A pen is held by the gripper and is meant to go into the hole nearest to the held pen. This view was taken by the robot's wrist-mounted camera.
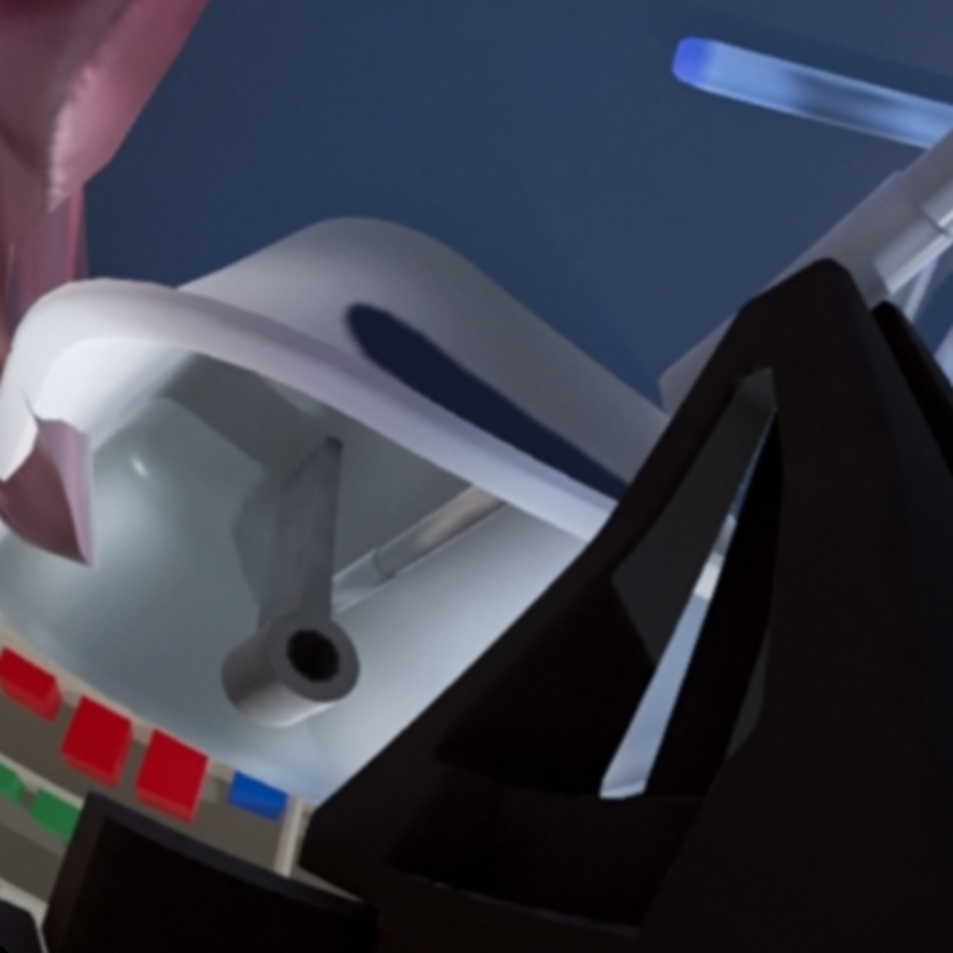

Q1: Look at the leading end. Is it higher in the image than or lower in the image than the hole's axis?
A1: lower
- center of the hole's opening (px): (313, 655)
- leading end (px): (681, 408)
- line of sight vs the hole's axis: 28°
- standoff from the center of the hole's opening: 129.1 mm
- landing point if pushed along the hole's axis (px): (298, 665)
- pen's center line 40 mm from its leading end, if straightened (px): (913, 218)
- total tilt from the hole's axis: 0°
